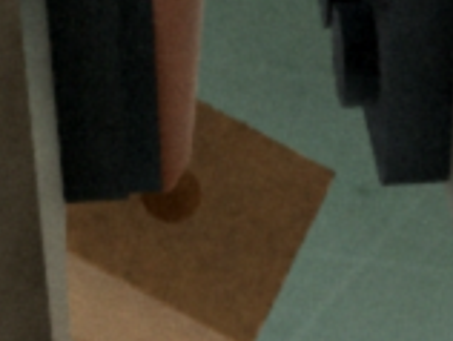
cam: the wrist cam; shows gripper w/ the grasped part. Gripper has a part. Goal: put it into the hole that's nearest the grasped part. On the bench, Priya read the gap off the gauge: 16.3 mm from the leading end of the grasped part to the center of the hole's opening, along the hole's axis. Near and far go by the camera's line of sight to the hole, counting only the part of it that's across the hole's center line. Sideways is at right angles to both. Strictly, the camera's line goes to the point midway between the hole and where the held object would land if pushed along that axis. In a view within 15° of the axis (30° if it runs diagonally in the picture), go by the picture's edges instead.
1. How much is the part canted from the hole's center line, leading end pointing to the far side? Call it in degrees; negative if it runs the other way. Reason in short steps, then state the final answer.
Leading end at (161, 178)
50 mm back along its center line: (159, 45)
If it were straight, that would be at (233, 38)
The difference has a component of 38.9 px to the near side
At about 9.99 px/mm, that's 38.9 / 9.99 = 3.9 mm
Its back end leans asin(3.9 / 50) = 4° that way, so its leading end points to the far side
Final answer: 4

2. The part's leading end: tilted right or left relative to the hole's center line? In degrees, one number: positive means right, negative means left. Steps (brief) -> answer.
Leading end at (161, 178)
50 mm back along its center line: (159, 45)
If it were straight, that would be at (233, 38)
The difference has a component of 61.9 px left
At about 10.73 px/mm, that's 61.9 / 10.73 = 5.8 mm
Its back end leans asin(5.8 / 50) = 7° that way, so its leading end points right
Final answer: 7

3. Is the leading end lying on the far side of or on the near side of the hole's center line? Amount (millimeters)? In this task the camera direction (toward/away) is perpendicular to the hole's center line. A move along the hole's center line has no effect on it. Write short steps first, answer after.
Leading end at (161, 178), hole at (170, 193)
Gap along the axis ≈ 16.3 mm
Pushed straight in, it lands at (143, 212)
Its miss has a component of 29.6 px to the near side
Scale that way ≈ 7.71 px/mm
Offset = 29.6 / 7.71 = 3.8 mm
Final answer: near side, 3.8 mm

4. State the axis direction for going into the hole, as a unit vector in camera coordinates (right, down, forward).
[-0.10, 0.40, 0.91]

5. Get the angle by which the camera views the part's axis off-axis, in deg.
14°

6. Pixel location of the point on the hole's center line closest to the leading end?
(189, 158)

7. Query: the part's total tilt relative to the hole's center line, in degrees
8°
